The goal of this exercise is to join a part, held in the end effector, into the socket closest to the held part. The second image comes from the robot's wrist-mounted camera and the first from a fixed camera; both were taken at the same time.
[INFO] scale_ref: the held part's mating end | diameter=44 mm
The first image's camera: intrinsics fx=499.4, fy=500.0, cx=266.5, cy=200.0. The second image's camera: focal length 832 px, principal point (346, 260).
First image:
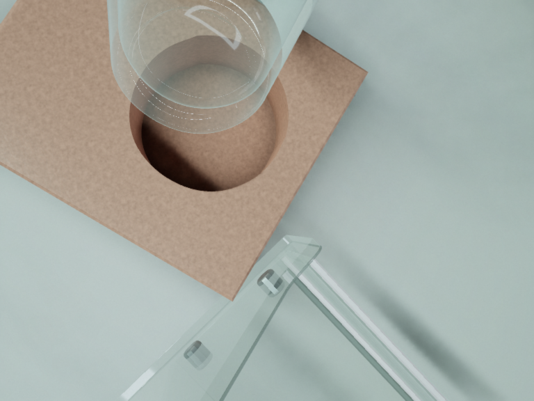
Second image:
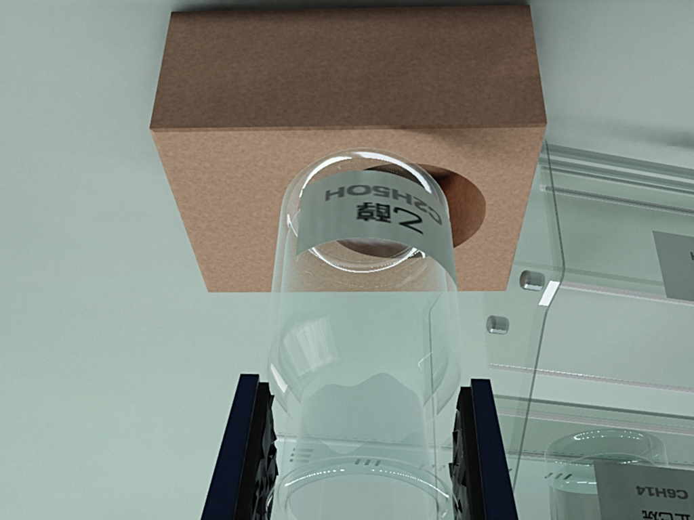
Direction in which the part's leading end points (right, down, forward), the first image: [-0.25, 0.26, 0.93]
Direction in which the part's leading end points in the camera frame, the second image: [0.02, -0.68, 0.73]
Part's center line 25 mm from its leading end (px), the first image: (206, 6)
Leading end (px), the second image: (363, 213)
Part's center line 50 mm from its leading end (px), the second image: (362, 359)
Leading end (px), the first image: (193, 62)
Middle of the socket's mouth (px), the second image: (403, 215)
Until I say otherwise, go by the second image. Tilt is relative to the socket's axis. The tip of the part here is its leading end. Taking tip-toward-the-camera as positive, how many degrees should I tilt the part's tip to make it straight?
15 degrees
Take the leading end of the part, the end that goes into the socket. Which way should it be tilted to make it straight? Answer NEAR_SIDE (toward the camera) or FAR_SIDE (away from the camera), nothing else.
NEAR_SIDE
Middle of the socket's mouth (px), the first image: (210, 113)
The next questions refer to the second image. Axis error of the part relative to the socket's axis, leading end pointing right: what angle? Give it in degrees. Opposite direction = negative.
0
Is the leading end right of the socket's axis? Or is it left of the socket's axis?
Left
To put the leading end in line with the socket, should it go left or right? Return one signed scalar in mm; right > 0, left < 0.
10.5
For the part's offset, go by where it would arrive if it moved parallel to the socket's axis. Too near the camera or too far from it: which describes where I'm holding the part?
Too near the camera.
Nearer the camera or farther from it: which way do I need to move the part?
Farther from it.
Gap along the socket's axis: 5.3 mm
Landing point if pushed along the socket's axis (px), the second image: (364, 196)
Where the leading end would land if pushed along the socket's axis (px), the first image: (194, 68)
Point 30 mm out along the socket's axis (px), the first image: (211, 84)
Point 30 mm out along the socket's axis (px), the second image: (405, 311)
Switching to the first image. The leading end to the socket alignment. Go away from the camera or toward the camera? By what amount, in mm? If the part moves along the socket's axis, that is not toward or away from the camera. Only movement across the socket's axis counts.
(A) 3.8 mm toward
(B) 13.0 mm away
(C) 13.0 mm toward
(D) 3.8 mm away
C
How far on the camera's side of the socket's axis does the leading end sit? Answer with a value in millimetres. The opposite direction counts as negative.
-13.0
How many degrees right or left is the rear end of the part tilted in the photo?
8° right.
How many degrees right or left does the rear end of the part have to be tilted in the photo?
8° left.
